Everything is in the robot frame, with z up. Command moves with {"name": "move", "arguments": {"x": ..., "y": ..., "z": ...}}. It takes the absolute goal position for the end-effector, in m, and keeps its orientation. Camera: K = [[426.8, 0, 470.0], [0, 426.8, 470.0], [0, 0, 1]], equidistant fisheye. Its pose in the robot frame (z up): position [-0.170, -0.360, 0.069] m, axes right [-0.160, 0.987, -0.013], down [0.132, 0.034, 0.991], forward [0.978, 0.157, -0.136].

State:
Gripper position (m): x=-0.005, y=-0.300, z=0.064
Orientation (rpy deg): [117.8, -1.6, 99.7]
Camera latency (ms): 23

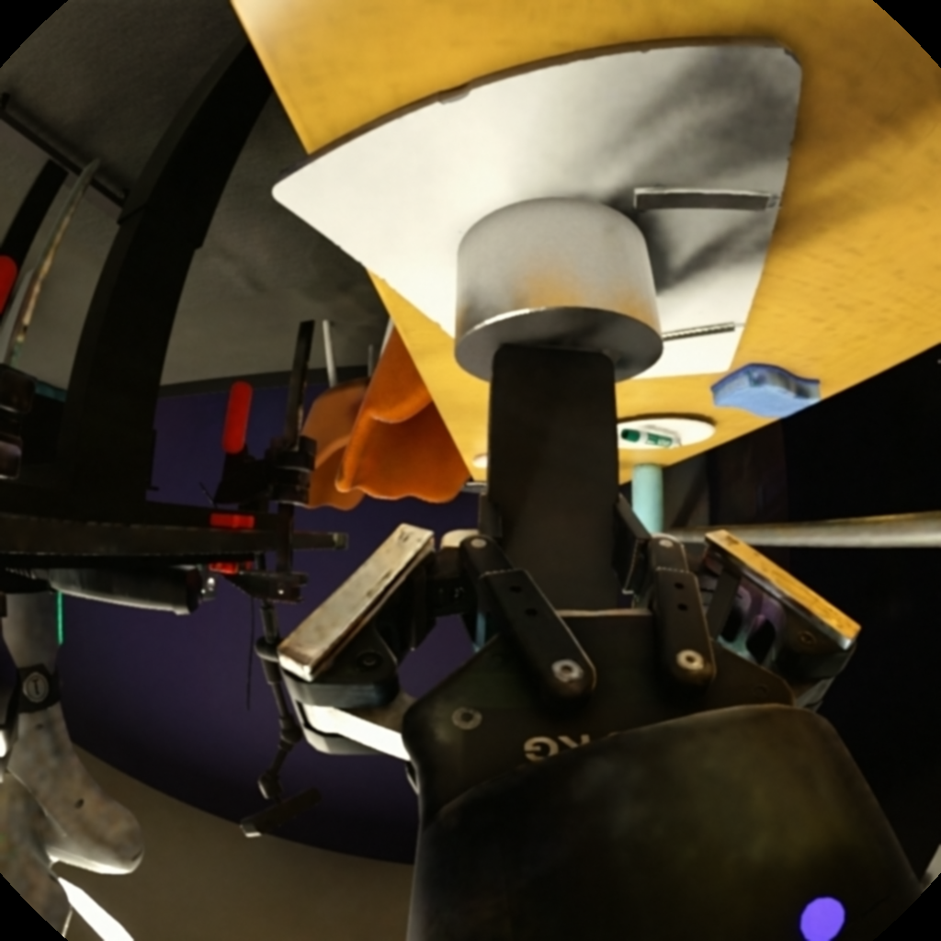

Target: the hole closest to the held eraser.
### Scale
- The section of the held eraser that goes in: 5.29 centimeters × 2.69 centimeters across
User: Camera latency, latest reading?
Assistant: 23 ms
